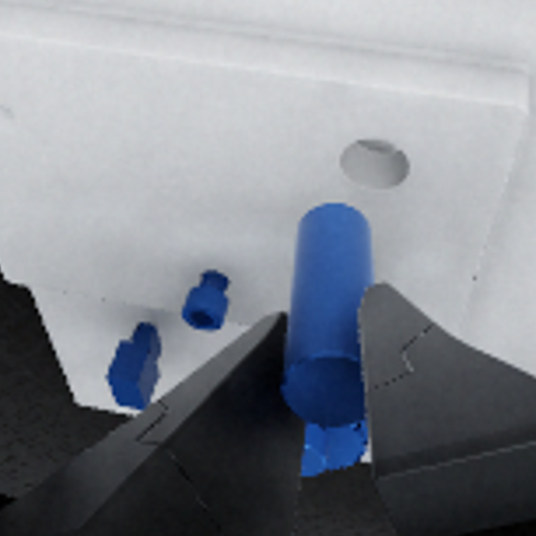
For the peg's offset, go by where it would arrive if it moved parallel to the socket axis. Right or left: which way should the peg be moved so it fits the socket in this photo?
right
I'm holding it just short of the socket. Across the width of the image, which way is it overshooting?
To the left.
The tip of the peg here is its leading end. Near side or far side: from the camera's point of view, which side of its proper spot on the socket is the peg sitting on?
Near side
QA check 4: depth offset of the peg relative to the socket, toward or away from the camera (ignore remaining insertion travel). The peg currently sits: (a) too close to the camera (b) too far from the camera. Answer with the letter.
a
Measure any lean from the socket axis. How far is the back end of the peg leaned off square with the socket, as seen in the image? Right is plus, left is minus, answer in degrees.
6°
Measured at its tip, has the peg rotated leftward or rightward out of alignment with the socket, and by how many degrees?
Leftward, 6°
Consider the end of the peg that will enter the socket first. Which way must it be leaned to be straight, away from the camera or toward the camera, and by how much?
Toward the camera, 20°
